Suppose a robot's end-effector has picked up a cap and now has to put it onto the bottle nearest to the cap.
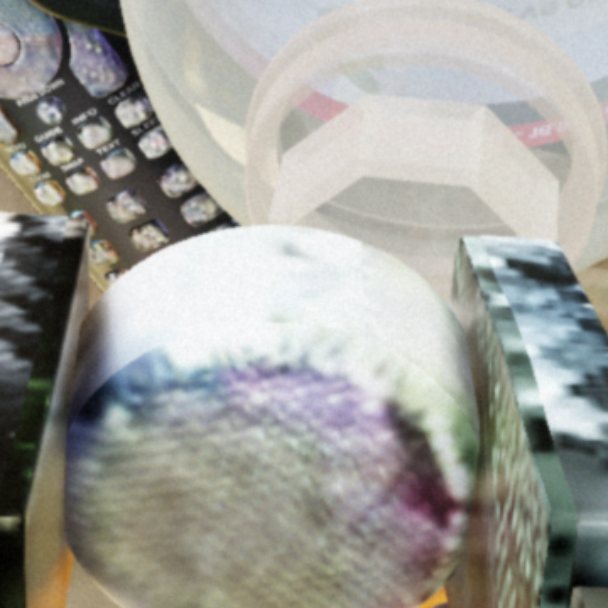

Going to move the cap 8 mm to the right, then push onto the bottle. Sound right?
No. Swing the cap's back end 7° to the left and 9° further from the camera, pivoting on its leading end. Then make that move, and slide it straight on.
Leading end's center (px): (272, 401)
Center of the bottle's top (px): (408, 279)
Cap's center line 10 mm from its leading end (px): (272, 502)
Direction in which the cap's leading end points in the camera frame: [-0.04, -0.59, 0.81]
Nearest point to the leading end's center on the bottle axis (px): (389, 416)
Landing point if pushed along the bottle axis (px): (300, 265)
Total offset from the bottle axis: 8 mm
